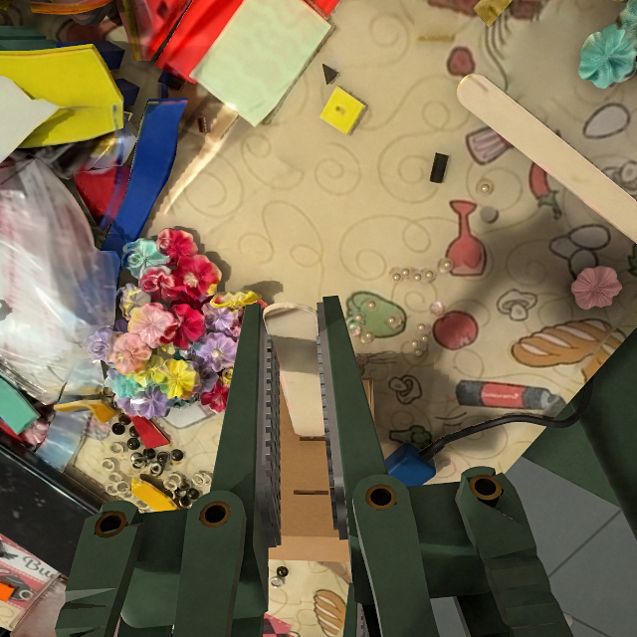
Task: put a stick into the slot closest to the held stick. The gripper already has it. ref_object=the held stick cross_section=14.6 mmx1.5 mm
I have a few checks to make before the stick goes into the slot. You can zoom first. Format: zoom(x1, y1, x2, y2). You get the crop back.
zoom(250, 360, 360, 470)
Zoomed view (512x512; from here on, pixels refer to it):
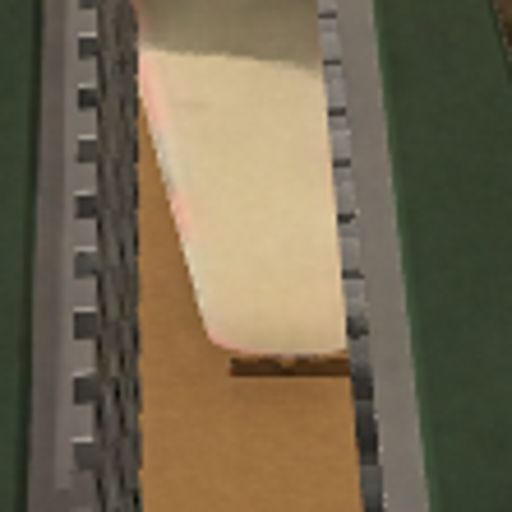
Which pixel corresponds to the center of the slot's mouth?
(304, 367)
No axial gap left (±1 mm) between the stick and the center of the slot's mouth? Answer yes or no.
yes
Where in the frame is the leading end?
(285, 349)
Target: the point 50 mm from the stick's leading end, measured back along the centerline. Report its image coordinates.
(259, 203)
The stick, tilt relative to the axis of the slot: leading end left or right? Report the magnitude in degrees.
0 degrees
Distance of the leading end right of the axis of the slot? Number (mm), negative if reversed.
-2
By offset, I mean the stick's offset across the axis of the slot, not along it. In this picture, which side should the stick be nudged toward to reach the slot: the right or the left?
It should be nudged toward the right.
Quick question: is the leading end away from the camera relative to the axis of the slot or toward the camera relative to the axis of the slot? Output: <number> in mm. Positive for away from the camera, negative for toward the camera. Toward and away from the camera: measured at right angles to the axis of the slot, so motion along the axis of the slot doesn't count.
2
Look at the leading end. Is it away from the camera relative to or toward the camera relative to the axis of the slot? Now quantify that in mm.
away, 2 mm
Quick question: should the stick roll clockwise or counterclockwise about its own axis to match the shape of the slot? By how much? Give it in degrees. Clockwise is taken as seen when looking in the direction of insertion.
clockwise, 1 degree
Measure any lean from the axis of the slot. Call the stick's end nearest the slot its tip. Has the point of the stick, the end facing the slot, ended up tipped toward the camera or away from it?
Away from it
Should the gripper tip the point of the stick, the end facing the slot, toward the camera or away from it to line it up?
Toward the camera
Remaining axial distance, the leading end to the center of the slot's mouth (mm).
0 mm
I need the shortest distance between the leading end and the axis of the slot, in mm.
3 mm
